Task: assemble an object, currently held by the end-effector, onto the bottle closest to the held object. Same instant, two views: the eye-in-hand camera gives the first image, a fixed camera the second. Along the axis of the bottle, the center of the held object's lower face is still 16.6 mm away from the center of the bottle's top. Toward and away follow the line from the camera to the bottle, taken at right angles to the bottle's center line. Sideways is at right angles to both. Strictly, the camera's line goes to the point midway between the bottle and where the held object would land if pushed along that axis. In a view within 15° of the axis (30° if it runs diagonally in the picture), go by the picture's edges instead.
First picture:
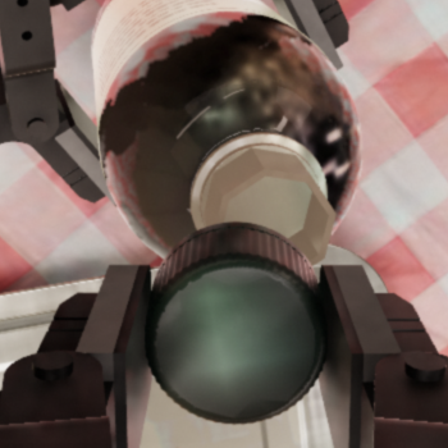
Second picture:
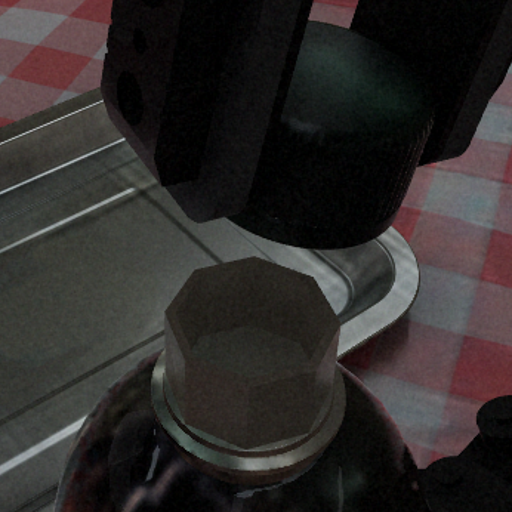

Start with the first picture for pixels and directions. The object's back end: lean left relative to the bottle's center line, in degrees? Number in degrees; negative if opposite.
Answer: 7

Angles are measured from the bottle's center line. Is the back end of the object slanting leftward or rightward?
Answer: It slants leftward.
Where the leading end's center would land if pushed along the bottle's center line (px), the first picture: (221, 262)

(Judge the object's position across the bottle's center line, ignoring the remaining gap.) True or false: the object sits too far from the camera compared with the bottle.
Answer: True

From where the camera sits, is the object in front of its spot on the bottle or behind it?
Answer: behind

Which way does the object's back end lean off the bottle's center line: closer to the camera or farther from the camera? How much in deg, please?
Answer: Closer, 8°

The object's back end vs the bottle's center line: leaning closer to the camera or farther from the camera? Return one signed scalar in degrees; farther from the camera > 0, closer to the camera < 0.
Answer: -8
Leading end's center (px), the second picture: (293, 176)
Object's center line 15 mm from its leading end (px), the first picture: (236, 338)
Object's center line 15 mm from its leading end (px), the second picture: (320, 88)
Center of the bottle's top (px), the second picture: (251, 317)
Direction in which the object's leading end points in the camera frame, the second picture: [-0.15, 0.79, 0.59]
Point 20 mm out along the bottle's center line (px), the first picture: (298, 273)
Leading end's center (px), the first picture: (235, 301)
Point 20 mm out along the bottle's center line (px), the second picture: (257, 209)
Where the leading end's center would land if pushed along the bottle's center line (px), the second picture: (286, 263)
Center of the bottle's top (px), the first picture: (274, 228)

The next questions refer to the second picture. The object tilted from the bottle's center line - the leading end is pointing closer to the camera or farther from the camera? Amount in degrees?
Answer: Closer, 2°

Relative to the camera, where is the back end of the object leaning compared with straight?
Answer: Away from the camera
